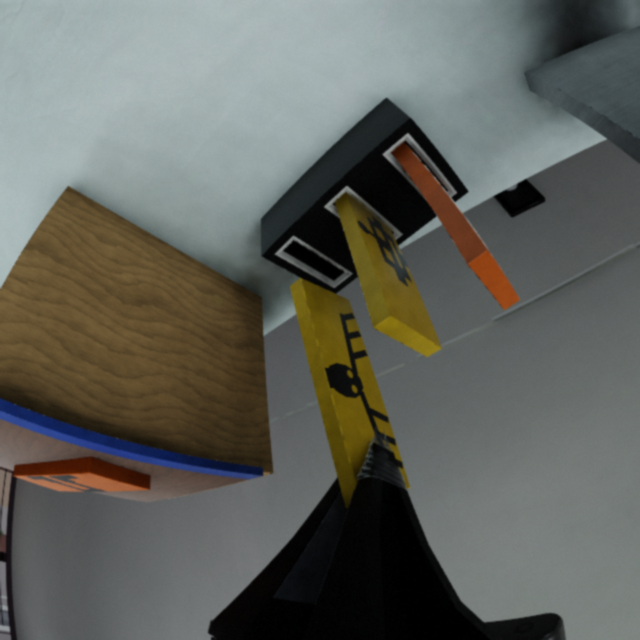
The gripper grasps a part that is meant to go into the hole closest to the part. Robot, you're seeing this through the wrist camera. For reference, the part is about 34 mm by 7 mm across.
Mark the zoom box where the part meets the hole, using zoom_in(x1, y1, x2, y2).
zoom_in(210, 170, 550, 510)
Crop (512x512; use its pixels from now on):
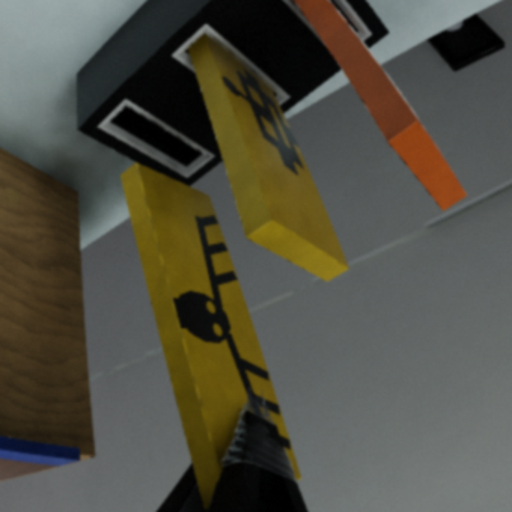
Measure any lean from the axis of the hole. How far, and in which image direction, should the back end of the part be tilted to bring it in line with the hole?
5° to the left
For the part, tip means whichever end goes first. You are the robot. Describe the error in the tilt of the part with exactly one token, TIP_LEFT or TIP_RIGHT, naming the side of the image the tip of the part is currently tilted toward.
TIP_LEFT
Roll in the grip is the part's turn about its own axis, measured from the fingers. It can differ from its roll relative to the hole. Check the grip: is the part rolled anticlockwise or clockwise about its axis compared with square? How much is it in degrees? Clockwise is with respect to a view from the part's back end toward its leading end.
6° clockwise
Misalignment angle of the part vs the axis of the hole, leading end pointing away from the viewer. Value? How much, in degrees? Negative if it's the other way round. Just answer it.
-7
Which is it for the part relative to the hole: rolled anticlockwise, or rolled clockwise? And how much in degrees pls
1° clockwise
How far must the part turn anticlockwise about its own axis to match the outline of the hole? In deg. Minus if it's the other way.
1
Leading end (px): (167, 185)
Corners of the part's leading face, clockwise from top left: (119, 174), (135, 161), (209, 194), (193, 205)
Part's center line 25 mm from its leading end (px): (188, 256)
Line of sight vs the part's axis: 56°
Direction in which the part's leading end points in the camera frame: [-0.24, -0.83, 0.50]
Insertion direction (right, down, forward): [-0.14, -0.79, 0.60]
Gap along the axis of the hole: 19.7 mm
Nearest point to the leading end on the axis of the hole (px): (167, 185)
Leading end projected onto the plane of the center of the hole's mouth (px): (158, 141)
